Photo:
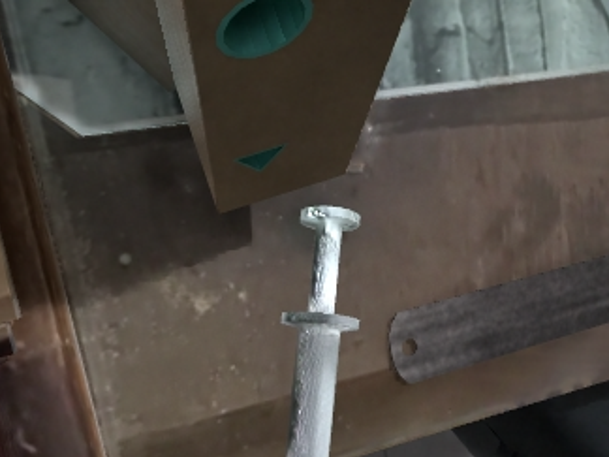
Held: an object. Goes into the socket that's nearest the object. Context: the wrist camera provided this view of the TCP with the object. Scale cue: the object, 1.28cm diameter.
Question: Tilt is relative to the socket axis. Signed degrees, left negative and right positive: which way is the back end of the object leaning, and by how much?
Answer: -24.2°
